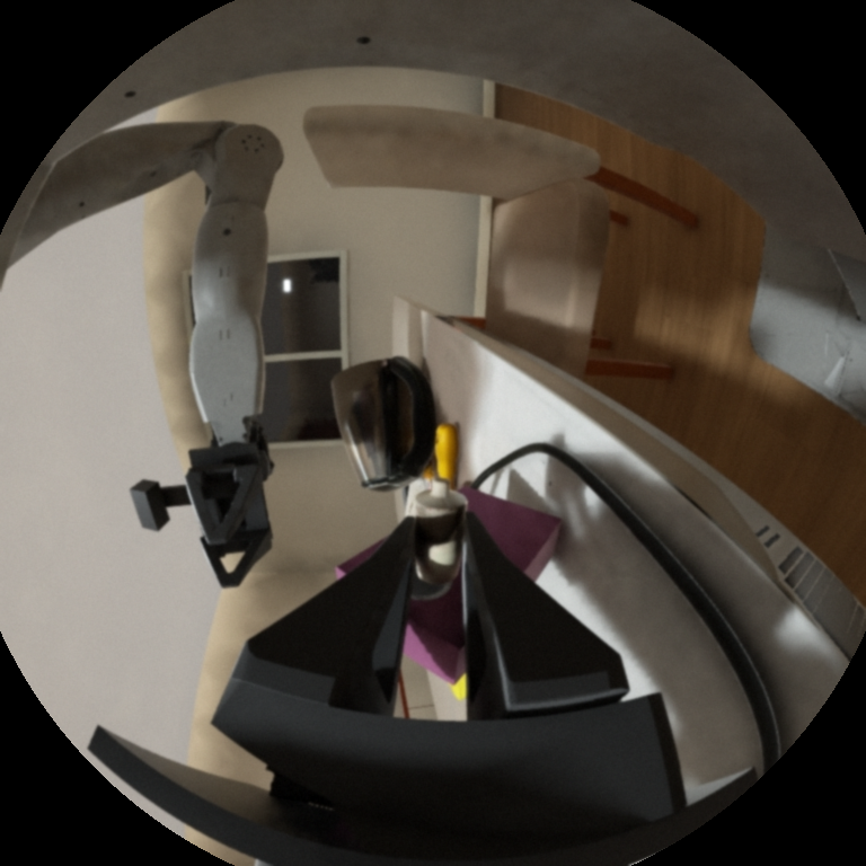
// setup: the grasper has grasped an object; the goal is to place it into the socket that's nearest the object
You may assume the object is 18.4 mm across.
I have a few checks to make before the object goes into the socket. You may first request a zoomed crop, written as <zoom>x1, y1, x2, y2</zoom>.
<zoom>340, 460, 520, 640</zoom>
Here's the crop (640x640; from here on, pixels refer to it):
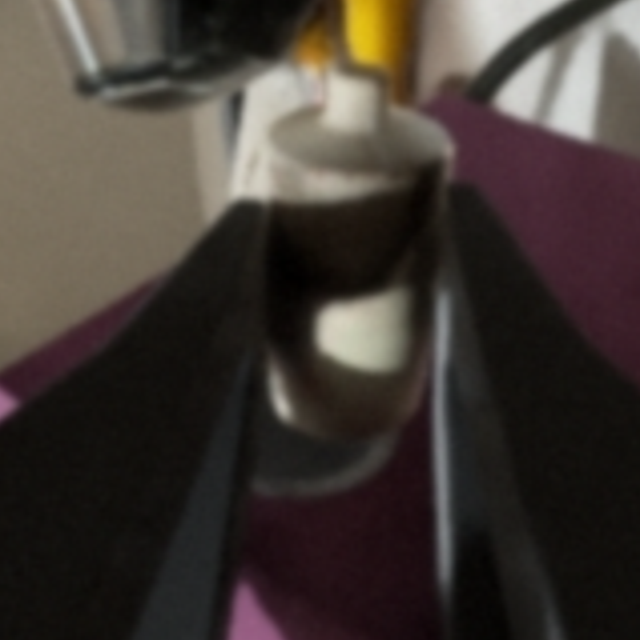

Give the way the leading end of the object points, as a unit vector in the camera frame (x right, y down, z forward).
[-0.03, 0.98, 0.22]

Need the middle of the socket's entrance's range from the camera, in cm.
13.2 cm

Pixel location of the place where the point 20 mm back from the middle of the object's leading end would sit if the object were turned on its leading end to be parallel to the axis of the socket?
(349, 255)

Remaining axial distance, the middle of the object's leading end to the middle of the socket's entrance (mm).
3.5 mm

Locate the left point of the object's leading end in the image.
(271, 398)

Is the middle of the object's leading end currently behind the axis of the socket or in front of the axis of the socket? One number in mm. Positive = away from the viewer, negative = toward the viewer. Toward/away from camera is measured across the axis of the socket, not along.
-0.4

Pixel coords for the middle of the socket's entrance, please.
(292, 419)

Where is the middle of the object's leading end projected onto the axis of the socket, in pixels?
(292, 397)

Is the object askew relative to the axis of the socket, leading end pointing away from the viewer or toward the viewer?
toward

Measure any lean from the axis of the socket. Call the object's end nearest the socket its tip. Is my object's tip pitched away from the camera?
No.

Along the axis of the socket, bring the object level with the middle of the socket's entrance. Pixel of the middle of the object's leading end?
(344, 423)

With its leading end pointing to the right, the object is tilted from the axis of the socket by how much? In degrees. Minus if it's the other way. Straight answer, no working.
-1.0

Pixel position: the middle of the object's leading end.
(345, 400)

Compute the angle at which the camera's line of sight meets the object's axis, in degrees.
53.1

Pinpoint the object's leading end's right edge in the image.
(418, 401)

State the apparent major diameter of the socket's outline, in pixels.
176

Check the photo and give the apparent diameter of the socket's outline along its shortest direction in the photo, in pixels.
119
